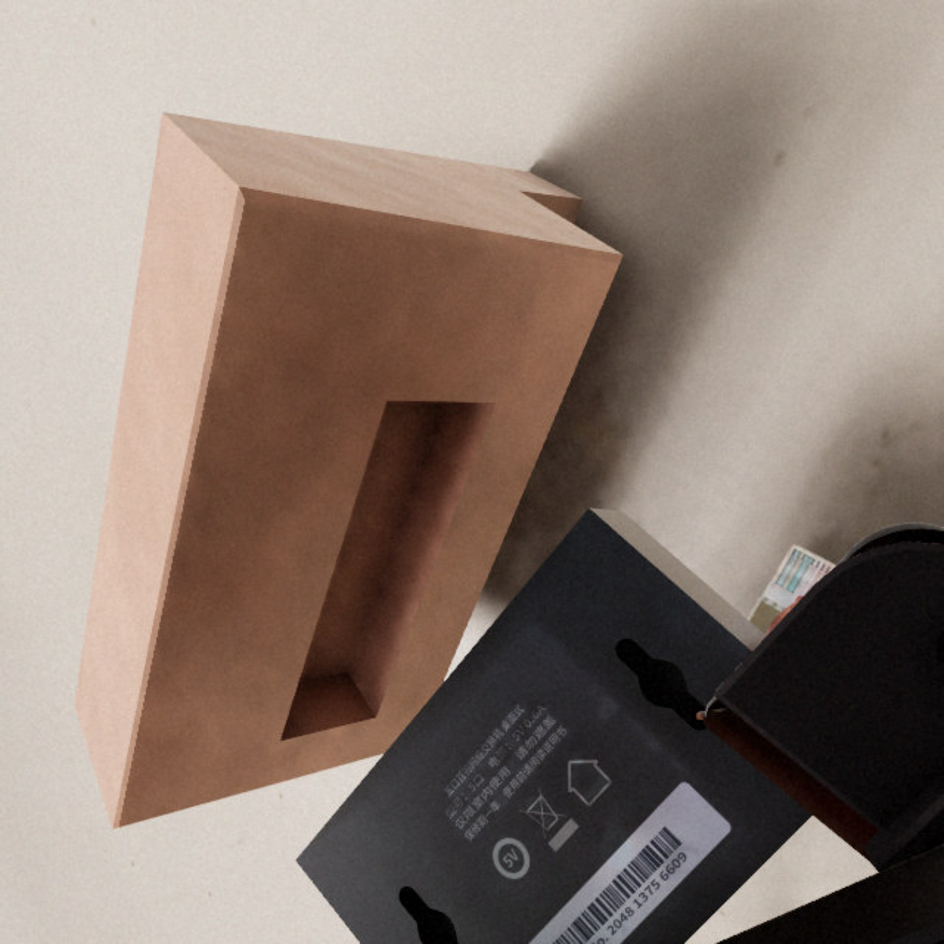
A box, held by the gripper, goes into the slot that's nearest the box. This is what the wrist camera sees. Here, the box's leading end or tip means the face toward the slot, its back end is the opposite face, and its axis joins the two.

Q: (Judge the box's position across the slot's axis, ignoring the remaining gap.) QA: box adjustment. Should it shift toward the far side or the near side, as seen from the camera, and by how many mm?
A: Near side, 2.1 mm

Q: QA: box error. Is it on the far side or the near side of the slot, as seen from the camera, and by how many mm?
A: Far side, 2.1 mm

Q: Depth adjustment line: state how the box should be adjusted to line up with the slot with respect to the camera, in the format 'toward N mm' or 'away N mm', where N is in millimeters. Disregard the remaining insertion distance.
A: toward 2.1 mm

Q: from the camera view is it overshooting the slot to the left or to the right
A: to the right

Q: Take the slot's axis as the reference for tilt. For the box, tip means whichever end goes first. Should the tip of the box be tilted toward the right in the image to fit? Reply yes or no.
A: yes

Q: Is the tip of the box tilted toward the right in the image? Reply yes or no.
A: no

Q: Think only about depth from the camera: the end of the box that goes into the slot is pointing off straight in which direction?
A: Toward the camera

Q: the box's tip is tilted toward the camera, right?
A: yes
